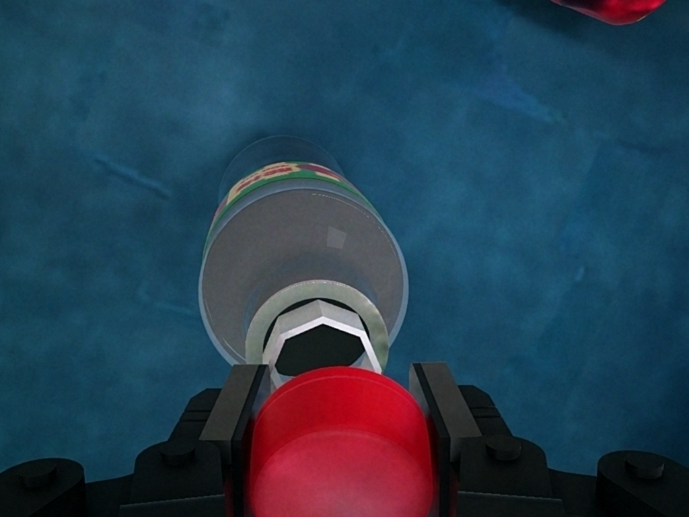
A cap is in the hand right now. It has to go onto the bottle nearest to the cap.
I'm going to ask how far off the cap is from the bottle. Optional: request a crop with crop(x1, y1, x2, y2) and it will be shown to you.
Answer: crop(190, 177, 530, 517)
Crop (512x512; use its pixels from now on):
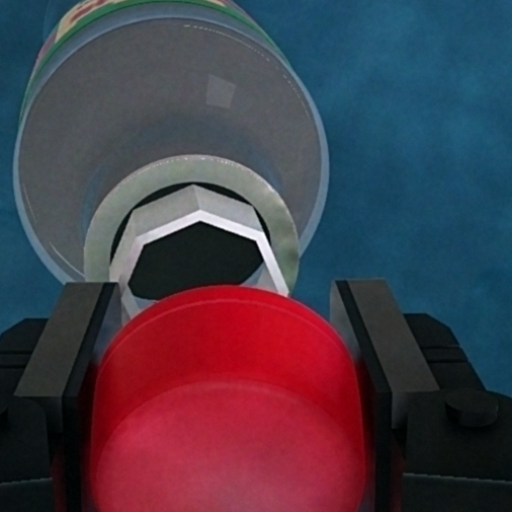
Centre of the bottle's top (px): [200, 295]
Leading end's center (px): [226, 395]
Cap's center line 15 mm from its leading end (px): [228, 485]
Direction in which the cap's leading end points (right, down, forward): [-0.01, -0.42, 0.91]
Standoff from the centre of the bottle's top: 30 mm
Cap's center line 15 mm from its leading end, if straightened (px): [242, 462]
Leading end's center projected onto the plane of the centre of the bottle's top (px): [203, 295]
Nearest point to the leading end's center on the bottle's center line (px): [222, 394]
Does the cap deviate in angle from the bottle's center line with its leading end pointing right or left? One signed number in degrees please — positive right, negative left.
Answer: 8
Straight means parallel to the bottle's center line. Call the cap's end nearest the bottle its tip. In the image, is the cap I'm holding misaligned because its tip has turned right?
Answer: Yes
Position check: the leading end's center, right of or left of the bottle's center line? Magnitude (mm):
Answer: 0 mm
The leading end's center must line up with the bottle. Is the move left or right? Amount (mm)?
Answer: 0 mm
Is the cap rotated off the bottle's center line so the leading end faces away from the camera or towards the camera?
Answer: Towards
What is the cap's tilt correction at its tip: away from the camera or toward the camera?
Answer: The tip needs 9° away from the camera.
